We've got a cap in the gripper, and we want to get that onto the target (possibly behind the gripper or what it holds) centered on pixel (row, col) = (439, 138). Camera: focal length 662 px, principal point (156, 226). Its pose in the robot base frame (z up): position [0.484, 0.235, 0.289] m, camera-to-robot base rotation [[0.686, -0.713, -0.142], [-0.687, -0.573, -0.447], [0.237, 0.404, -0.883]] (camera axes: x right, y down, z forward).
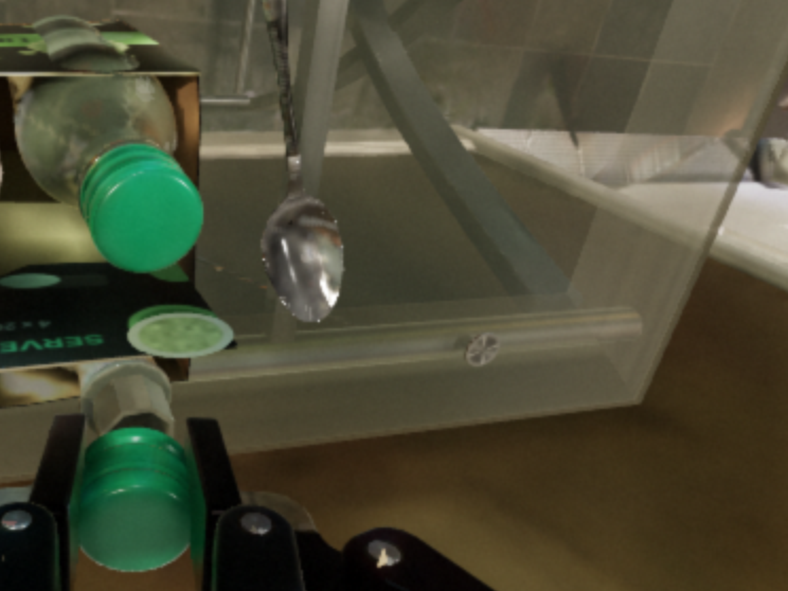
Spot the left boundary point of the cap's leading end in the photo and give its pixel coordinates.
(79, 479)
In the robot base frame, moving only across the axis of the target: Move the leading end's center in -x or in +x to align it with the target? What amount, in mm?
-x, 2 mm
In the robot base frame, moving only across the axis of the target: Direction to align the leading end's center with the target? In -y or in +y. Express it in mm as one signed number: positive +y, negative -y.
-9
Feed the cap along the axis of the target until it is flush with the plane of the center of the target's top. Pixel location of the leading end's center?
(119, 418)
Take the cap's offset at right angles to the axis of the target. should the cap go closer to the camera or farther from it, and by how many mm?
farther from the camera, 8 mm
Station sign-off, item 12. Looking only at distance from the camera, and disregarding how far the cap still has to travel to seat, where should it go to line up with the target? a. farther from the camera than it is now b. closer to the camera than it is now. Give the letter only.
a
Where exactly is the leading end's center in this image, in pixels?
(134, 469)
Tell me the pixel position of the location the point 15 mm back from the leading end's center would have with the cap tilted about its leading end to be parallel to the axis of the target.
(149, 522)
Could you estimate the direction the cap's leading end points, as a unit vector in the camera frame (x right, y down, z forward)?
[-0.03, -0.42, 0.91]
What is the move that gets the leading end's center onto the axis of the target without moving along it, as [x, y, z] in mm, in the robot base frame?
[-2.2, -8.5, 0.0]
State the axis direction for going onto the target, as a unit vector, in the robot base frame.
[0.00, 0.00, -1.00]
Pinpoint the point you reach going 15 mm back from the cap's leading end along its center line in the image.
(133, 524)
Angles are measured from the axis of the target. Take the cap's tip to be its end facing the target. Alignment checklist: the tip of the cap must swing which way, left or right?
left
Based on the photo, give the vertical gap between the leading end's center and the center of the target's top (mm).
17 mm
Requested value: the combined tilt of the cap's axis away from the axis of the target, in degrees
12 degrees
